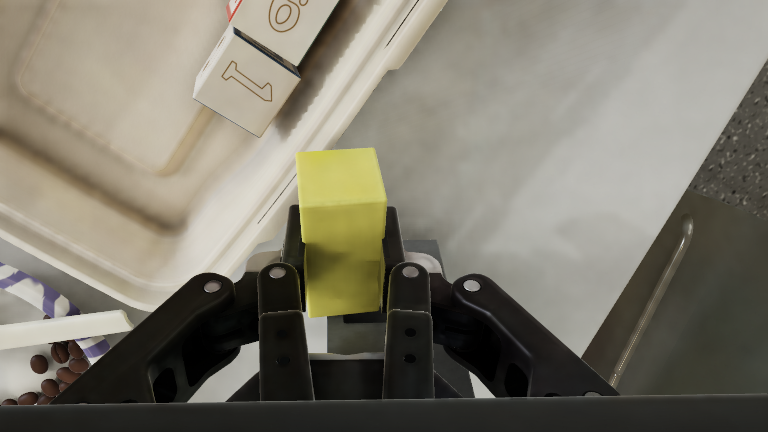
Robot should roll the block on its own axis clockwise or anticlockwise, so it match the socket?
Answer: clockwise
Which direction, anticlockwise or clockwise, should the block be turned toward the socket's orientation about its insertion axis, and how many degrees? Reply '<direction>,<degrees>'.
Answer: clockwise,5
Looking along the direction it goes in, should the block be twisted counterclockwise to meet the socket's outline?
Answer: No.
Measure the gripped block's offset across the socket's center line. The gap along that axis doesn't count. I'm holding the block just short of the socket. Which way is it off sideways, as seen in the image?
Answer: Left.
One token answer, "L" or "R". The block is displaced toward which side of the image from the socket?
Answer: L
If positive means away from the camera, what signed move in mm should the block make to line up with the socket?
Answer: -1.4 mm
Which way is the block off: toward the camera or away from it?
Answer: Away from the camera, 1.4 mm.
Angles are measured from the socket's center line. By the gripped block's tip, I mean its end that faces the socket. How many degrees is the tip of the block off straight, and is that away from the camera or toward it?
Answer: 7°, away from the camera
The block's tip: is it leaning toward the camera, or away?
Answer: away
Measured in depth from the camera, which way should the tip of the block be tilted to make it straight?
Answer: Toward the camera
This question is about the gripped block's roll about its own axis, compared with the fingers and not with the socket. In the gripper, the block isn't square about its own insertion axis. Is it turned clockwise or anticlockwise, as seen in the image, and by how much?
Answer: anticlockwise, 6°
